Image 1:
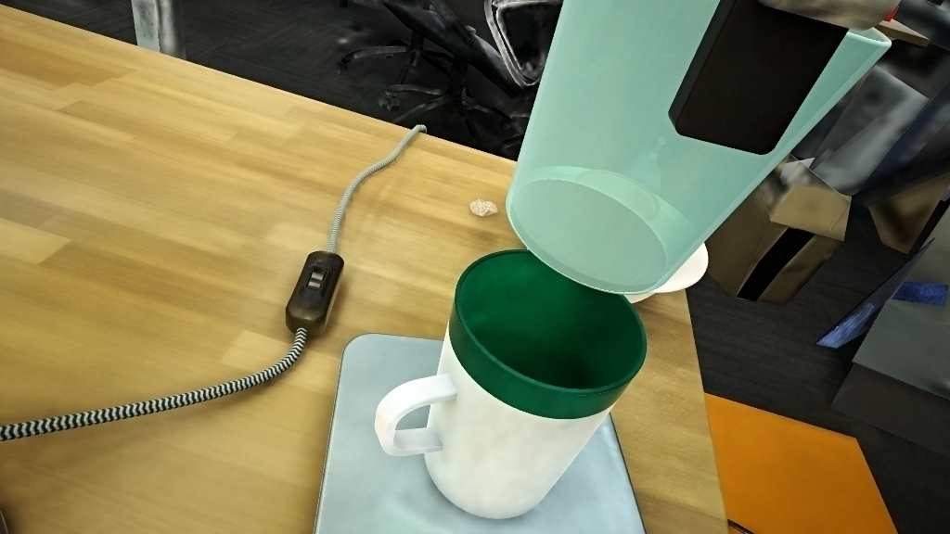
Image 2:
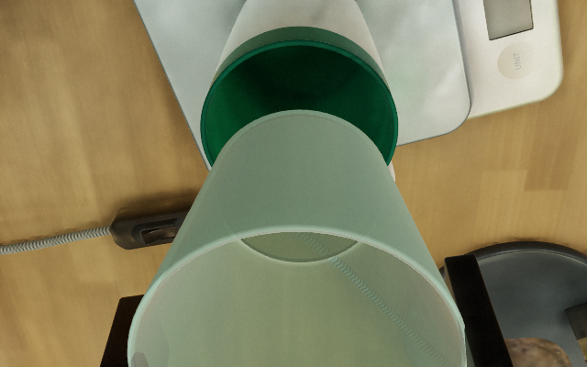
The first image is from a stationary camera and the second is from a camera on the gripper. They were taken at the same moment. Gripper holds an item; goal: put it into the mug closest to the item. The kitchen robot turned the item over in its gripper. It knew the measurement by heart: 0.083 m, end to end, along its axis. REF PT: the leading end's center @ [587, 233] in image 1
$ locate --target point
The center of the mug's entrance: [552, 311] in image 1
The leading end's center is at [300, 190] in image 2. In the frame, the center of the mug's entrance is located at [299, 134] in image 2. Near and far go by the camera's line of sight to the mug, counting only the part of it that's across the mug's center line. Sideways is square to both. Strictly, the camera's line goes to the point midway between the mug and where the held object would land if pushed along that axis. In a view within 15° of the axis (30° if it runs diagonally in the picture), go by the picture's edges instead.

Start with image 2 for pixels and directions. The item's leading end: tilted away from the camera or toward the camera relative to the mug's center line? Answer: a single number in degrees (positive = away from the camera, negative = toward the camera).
5
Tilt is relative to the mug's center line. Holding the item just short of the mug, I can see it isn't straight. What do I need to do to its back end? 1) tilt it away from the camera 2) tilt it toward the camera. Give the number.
1
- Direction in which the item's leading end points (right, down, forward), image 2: [0.02, -0.48, 0.88]
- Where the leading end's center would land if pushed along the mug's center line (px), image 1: [552, 312]
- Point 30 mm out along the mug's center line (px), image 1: [579, 249]
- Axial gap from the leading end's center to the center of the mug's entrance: 37.3 mm
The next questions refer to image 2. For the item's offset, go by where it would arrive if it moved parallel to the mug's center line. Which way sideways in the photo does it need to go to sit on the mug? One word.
left
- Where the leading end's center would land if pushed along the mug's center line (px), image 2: [300, 134]
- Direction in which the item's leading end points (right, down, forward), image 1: [-0.30, 0.73, 0.62]
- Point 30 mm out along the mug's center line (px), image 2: [298, 178]
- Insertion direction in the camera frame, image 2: [0.01, -0.55, 0.83]
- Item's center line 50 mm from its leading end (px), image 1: [665, 95]
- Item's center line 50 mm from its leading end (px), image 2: [298, 282]
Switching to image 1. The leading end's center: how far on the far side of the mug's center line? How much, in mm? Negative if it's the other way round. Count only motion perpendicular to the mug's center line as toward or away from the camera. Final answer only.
-0.6
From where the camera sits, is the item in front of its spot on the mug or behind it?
in front
